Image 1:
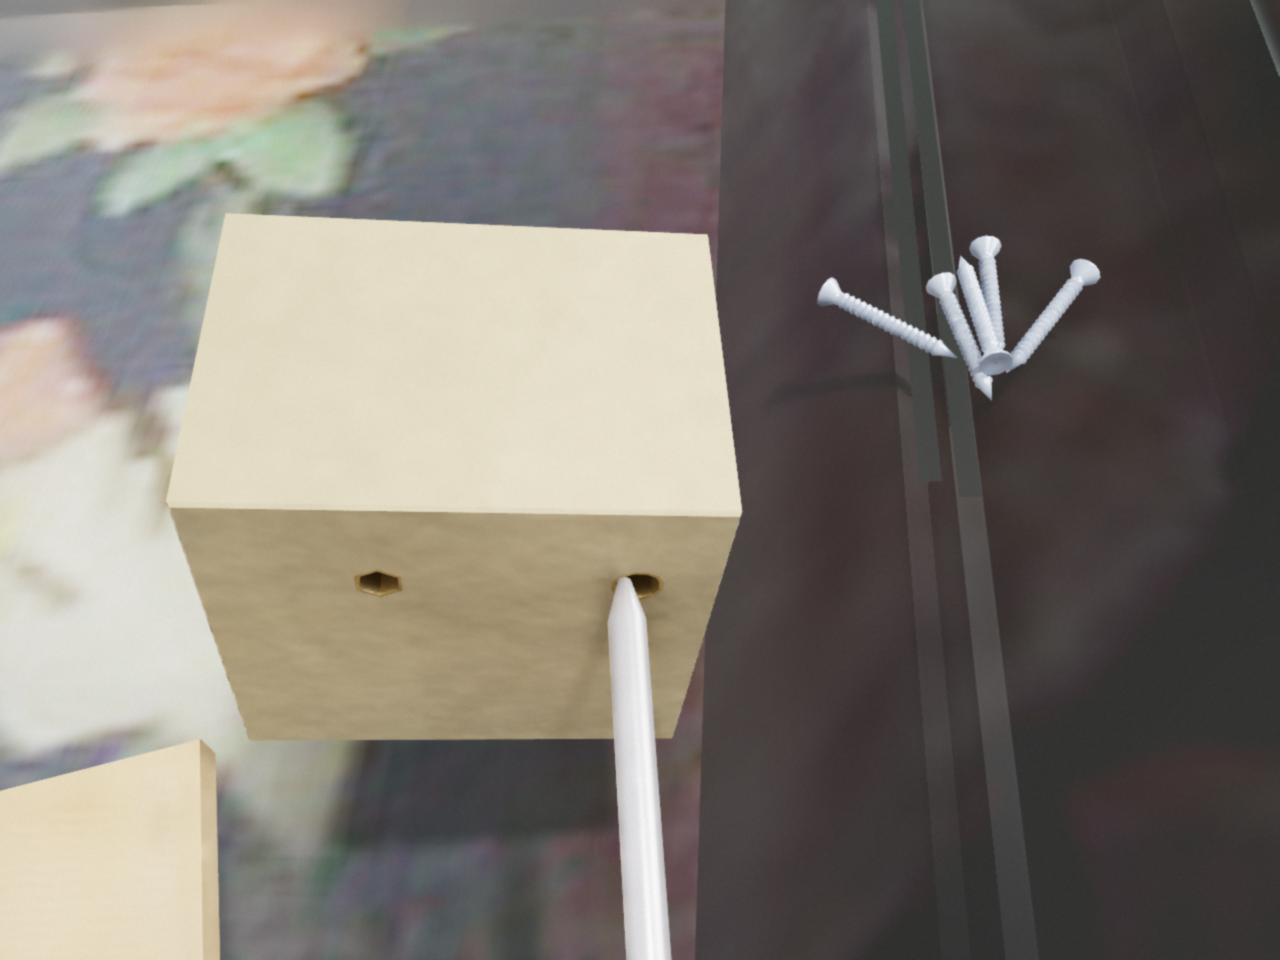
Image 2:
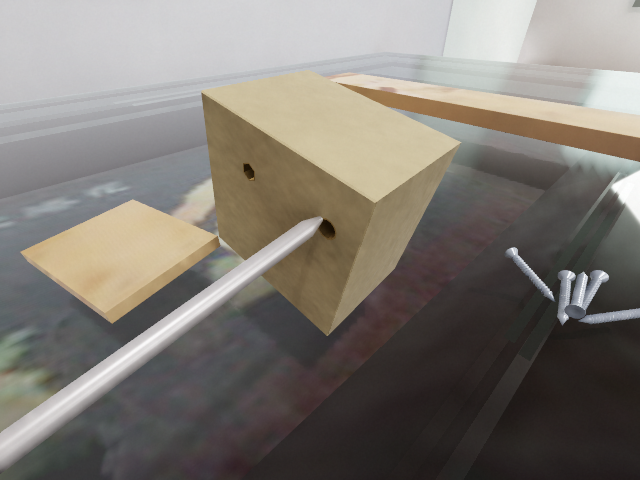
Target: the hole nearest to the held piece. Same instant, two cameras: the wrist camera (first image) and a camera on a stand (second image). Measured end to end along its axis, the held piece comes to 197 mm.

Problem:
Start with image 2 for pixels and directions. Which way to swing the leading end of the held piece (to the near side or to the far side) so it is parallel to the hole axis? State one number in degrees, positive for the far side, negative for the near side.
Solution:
+3

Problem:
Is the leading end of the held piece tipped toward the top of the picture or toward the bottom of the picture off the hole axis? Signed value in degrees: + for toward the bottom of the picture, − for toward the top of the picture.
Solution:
-3

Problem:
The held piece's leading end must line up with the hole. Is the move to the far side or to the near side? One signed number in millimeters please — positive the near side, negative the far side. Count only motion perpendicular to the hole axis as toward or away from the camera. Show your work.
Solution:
Image 2: leading end at [320, 218], hole at [326, 229]
Image 1: leading end at [624, 580], hole at [637, 586]
Let g be the gap along the axis, d the offset away from image 2's camera, and s the offset downward in image 2
s ≈ -3.4 mm
In image 2 it looks -0.2 mm out along the axis: 0.78 g + 0.62 d + 0.02 s = -0.2
In image 1 it looks -1.8 mm across the axis (right is positive): -0.63 d + 0.78 s = -1.8
Solving: g = 0.9 mm, d = -1.4 mm
So: -1.4

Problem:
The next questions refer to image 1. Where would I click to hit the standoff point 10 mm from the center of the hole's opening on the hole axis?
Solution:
[641, 650]

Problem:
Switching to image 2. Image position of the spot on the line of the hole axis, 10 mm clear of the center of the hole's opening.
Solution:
[302, 245]

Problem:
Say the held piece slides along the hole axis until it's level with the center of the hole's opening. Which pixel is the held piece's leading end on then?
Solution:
[322, 217]

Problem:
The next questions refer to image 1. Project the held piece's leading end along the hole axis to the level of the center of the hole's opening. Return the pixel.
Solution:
[623, 574]

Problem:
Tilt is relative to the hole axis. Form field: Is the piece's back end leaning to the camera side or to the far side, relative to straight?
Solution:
The back end leans 4° to the far side.

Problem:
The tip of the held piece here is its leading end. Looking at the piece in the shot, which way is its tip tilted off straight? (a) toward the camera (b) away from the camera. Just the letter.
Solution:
a
